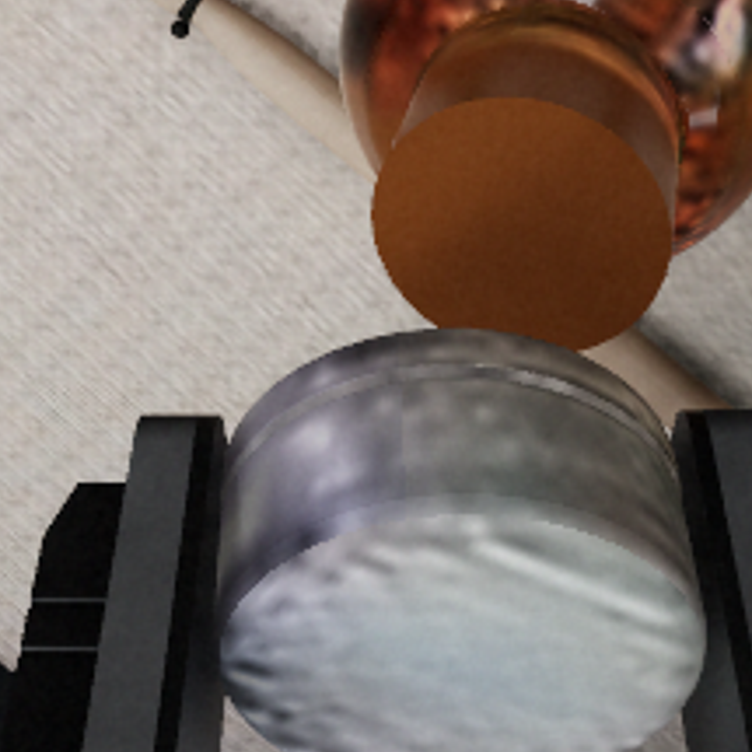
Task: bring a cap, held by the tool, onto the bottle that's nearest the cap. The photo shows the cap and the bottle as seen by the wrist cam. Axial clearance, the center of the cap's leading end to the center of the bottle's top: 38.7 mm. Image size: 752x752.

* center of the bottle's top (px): [517, 234]
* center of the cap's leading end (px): [448, 489]
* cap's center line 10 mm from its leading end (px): [451, 581]
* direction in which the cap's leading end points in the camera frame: [-0.01, -0.62, 0.78]
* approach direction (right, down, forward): [0.23, -0.50, 0.84]
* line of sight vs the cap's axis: 50 degrees
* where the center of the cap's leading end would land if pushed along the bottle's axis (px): [518, 260]
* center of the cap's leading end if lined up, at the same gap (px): [446, 459]

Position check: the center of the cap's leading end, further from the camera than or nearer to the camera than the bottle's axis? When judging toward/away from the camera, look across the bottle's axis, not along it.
further

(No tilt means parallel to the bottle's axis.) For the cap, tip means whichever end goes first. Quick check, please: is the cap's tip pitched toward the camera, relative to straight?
Yes

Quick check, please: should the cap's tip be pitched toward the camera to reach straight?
No

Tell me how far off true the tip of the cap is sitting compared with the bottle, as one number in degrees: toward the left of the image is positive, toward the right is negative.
15°

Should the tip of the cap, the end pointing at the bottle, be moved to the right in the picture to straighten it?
Yes

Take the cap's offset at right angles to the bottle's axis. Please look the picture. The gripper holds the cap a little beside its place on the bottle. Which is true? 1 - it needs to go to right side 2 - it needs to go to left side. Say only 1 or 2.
2

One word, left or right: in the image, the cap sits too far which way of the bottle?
right
